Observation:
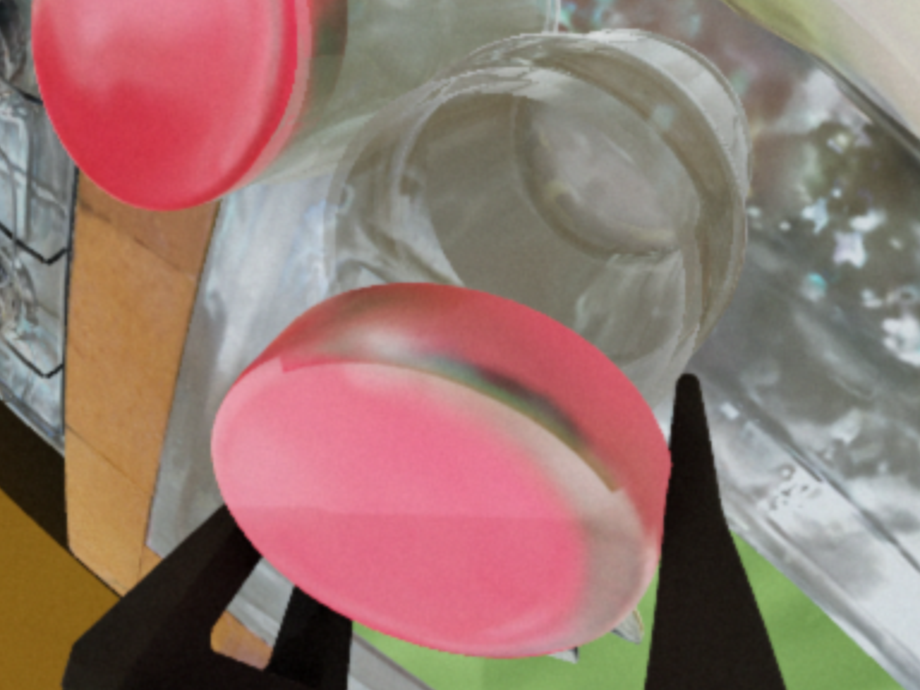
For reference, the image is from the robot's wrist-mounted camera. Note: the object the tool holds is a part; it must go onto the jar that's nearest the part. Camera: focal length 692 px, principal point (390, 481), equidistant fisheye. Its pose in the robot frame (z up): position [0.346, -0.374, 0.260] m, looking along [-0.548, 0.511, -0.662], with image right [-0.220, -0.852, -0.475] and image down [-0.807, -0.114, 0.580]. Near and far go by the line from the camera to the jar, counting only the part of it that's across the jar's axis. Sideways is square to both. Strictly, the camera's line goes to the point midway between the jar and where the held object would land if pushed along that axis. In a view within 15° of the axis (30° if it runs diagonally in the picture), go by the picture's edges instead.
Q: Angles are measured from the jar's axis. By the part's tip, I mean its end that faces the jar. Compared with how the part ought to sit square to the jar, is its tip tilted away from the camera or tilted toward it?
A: Toward it

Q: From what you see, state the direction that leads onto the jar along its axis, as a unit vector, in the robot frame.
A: [0.00, 0.00, -1.00]

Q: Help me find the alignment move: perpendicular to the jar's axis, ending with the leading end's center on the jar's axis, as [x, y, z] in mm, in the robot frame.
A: [26.9, -6.8, 0.0]

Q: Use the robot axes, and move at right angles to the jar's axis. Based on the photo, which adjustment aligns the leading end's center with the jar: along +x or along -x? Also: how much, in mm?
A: +x, 26.9 mm

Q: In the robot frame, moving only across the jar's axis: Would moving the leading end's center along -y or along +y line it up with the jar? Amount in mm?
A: -y, 6.8 mm

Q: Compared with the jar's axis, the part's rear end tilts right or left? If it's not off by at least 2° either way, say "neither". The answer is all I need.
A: right

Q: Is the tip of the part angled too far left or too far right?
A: Too far left

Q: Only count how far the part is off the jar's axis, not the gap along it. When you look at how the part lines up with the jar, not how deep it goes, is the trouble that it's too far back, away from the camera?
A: Yes
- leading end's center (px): (451, 465)
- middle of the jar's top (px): (493, 280)
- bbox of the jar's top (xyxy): [321, 75, 700, 452]
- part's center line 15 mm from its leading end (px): (418, 533)
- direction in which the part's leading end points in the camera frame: [0.38, -0.69, 0.62]
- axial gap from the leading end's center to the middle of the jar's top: 13.1 mm
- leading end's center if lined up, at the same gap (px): (460, 313)
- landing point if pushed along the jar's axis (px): (481, 424)
